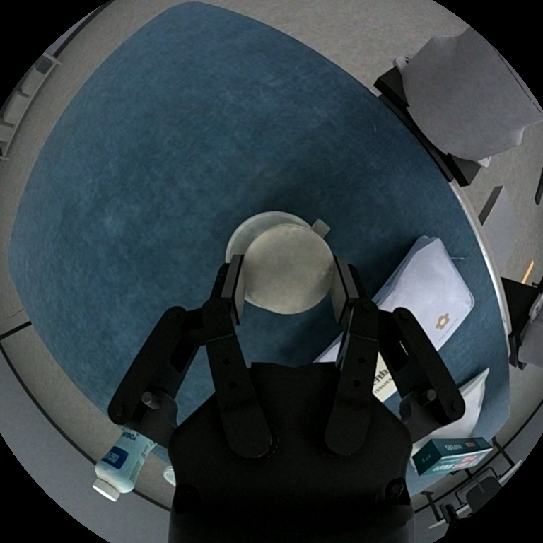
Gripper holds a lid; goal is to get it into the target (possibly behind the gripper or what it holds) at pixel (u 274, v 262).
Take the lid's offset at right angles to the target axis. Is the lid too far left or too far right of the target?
right
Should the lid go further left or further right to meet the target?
left
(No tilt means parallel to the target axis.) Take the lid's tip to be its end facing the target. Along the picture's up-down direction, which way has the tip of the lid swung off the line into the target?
Upward
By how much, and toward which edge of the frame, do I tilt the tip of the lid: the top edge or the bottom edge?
7° toward the bottom edge
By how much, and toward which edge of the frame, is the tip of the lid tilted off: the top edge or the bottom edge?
7° toward the top edge
